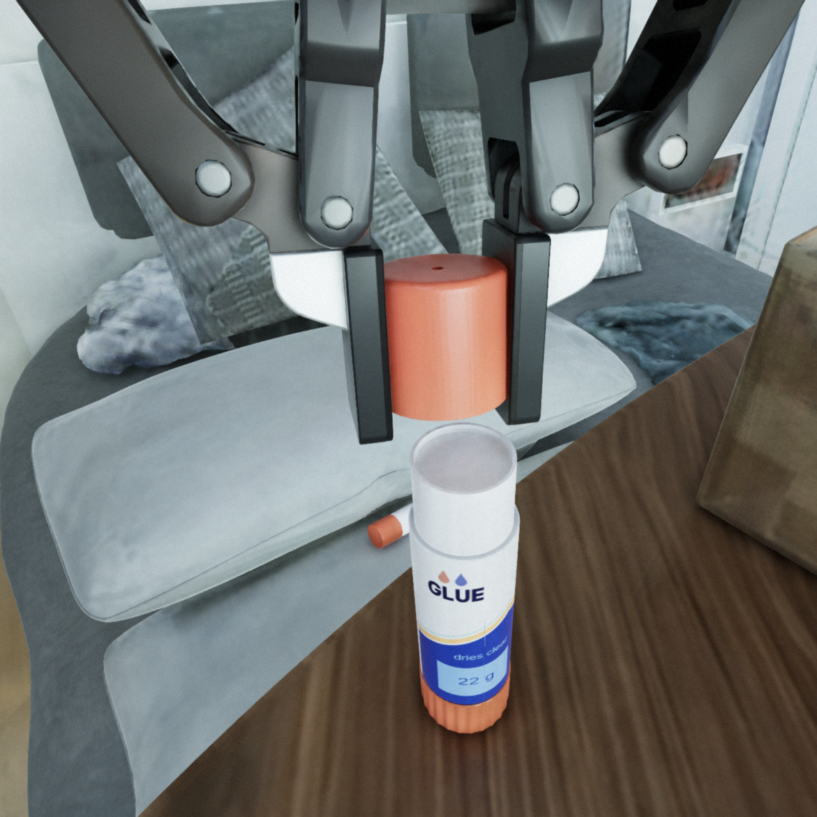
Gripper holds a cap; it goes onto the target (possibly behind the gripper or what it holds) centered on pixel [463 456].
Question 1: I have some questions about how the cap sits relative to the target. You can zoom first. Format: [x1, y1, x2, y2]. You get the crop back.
[270, 220, 620, 570]
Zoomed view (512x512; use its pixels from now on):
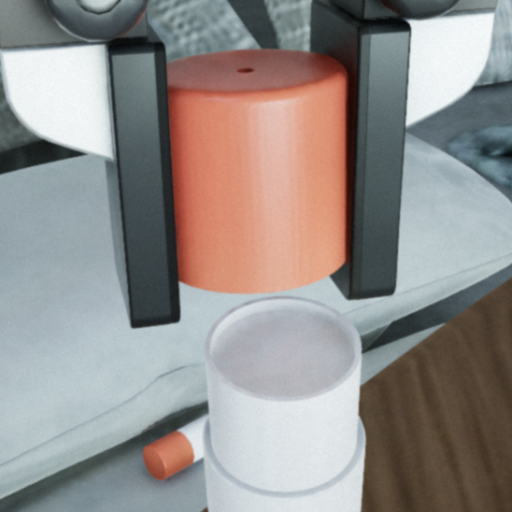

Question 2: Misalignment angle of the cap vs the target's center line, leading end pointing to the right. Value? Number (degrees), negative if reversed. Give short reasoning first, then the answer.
Leading end at (252, 252)
20 mm back along its center line: (247, 113)
If it were straight, that would be at (249, 127)
The difference has a component of 2.1 px to the left
At about 7.72 px/mm, that's 2.1 / 7.72 = 0.3 mm
Its rear end leans asin(0.3 / 20) = 1° that way, so its leading end points to the right
Answer: 1

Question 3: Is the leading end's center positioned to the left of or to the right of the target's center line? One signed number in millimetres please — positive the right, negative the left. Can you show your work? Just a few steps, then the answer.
Leading end at (252, 252), target at (282, 345)
Gap along the axis ≈ 14.6 mm
Pushed straight on, it lands at (254, 330)
Its miss has a component of 27.7 px to the left
Scale that way ≈ 6.74 px/mm
Offset = 27.7 / 6.74 = 4.1 mm
Answer: -4.1

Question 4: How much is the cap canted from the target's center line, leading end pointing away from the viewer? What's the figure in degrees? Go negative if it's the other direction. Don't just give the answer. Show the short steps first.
Leading end at (252, 252)
20 mm back along its center line: (247, 113)
If it were straight, that would be at (249, 127)
The difference has a component of 16.5 px away from the viewer
At about 3.74 px/mm, that's 16.5 / 3.74 = 4.4 mm
Its rear end leans asin(4.4 / 20) = 13° that way, so its leading end points toward the viewer
Answer: -13

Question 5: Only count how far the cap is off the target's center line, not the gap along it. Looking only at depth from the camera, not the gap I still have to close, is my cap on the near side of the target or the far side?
It's on the far side.

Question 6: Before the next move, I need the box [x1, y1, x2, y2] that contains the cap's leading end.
[157, 217, 347, 294]

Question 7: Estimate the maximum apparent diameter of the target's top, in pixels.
157 px

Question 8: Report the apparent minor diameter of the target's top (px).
105 px

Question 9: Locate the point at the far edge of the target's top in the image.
(281, 295)

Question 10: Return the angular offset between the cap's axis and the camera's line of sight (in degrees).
66 degrees

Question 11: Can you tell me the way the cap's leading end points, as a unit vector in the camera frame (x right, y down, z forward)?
[0.06, 0.90, 0.42]

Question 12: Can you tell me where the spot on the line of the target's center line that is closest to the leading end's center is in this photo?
(282, 266)
